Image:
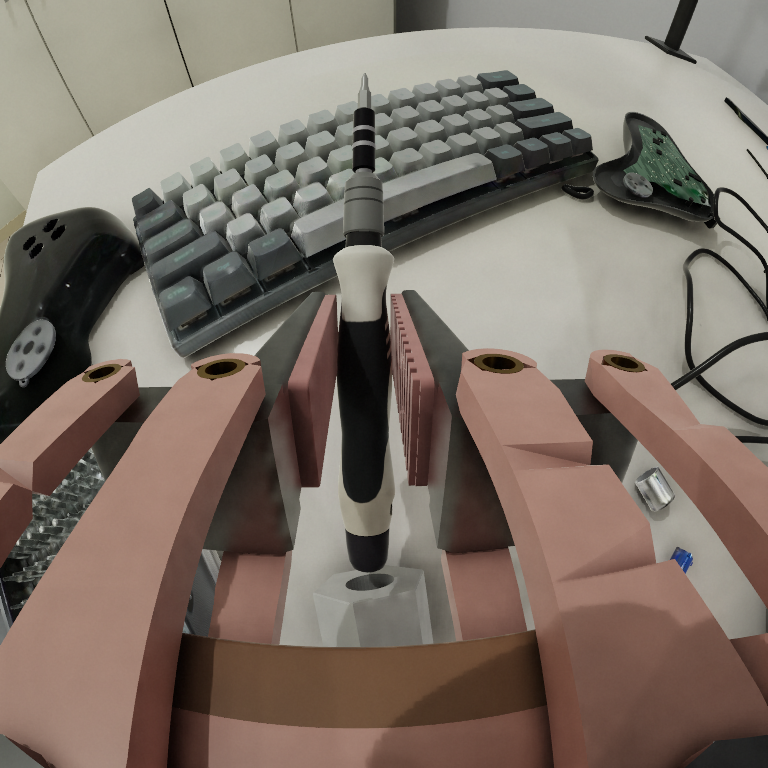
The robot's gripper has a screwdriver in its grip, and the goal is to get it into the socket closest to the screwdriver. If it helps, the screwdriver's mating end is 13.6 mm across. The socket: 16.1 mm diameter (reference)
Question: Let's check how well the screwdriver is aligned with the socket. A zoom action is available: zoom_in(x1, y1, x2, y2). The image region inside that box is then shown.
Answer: zoom_in(250, 430, 480, 660)
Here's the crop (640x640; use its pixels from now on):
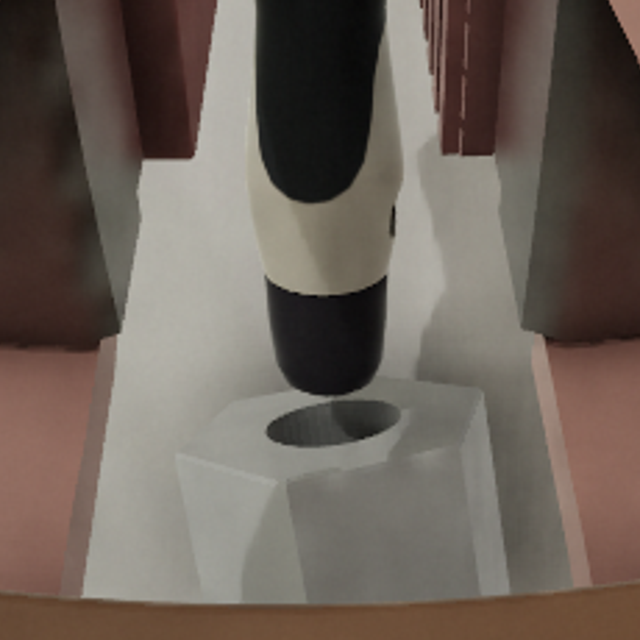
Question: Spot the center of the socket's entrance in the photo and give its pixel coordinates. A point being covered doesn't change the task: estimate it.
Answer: [333, 422]
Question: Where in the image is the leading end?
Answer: [329, 381]
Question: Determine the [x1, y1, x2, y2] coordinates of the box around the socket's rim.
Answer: [266, 399, 401, 447]
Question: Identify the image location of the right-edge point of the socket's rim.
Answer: [402, 411]
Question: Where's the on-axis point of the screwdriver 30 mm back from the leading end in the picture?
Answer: [323, 136]
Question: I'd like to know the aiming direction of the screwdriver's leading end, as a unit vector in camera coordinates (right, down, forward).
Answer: [0.01, 0.99, 0.11]
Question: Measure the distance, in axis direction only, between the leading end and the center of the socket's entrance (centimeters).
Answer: 0.57 cm
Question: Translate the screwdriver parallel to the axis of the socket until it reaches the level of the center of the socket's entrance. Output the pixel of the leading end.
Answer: [336, 427]
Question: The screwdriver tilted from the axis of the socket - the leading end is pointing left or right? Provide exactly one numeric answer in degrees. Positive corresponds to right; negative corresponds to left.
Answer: -6
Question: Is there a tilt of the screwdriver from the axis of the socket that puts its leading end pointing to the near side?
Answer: No
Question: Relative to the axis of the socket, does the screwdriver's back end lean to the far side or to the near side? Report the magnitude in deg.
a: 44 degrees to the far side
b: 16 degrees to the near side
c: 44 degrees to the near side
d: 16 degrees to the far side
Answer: b
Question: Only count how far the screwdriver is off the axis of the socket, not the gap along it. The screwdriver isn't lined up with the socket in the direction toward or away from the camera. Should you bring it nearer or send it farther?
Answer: Farther
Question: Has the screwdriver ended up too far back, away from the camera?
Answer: No
